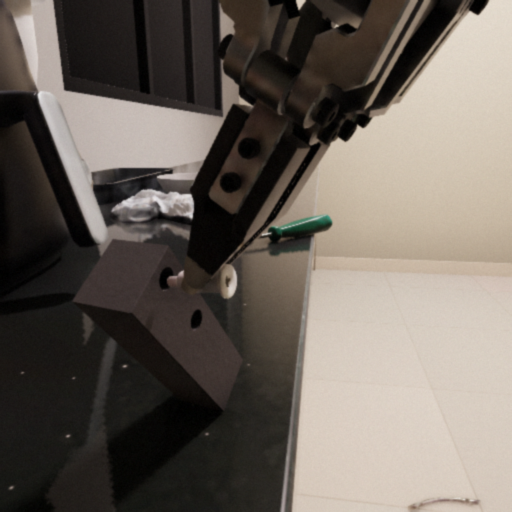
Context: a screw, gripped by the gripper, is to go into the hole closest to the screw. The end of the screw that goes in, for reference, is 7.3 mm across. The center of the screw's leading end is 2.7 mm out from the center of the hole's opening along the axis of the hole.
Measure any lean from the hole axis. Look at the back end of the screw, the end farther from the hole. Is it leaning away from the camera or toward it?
Toward it

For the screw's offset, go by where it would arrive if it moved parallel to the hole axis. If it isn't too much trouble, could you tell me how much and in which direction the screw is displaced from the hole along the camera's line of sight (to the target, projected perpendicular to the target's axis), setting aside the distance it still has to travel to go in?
2.0 mm toward the camera

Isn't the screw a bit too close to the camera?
Yes

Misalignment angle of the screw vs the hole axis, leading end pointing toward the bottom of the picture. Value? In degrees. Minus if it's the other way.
7

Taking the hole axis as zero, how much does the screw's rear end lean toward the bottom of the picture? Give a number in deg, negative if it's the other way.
-7

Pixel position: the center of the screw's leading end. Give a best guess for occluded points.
(169, 281)

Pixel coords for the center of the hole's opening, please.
(166, 278)

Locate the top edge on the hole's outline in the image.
(168, 266)

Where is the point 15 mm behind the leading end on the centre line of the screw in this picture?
(206, 281)

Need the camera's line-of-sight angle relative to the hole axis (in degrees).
55

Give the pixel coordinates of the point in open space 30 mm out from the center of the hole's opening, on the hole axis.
(243, 290)

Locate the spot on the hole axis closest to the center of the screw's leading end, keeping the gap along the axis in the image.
(173, 279)

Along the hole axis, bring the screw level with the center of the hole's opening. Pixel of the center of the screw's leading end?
(162, 280)
